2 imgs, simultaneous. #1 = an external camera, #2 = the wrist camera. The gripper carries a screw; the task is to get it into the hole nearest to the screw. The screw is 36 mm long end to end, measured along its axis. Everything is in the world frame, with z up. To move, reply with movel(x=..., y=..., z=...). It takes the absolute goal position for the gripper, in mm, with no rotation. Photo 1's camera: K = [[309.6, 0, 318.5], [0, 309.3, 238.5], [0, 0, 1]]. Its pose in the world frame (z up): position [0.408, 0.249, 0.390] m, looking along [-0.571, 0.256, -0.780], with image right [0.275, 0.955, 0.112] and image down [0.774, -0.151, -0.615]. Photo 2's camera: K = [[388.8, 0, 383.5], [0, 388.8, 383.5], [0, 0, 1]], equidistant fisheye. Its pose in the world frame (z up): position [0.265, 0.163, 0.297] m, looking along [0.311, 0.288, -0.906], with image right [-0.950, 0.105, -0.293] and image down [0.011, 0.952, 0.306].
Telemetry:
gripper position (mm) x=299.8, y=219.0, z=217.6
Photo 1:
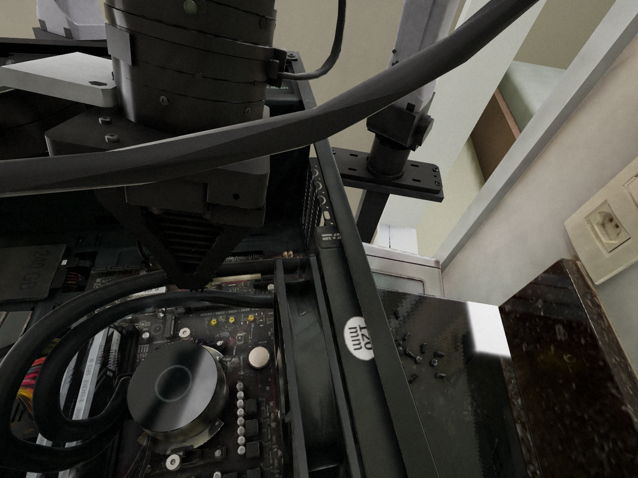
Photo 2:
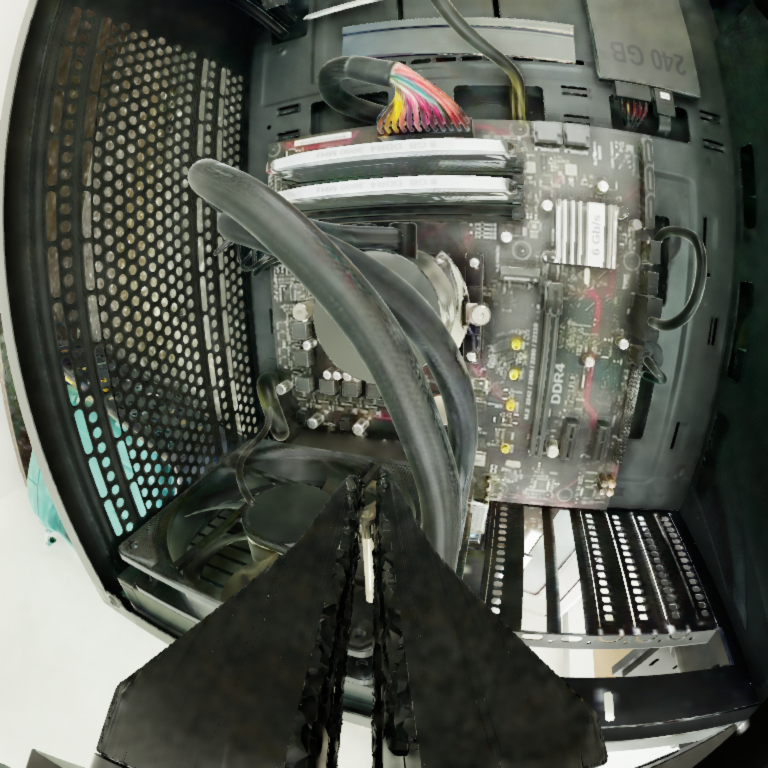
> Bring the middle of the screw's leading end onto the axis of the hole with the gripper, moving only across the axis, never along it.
movel(x=301.5, y=218.8, z=226.0)
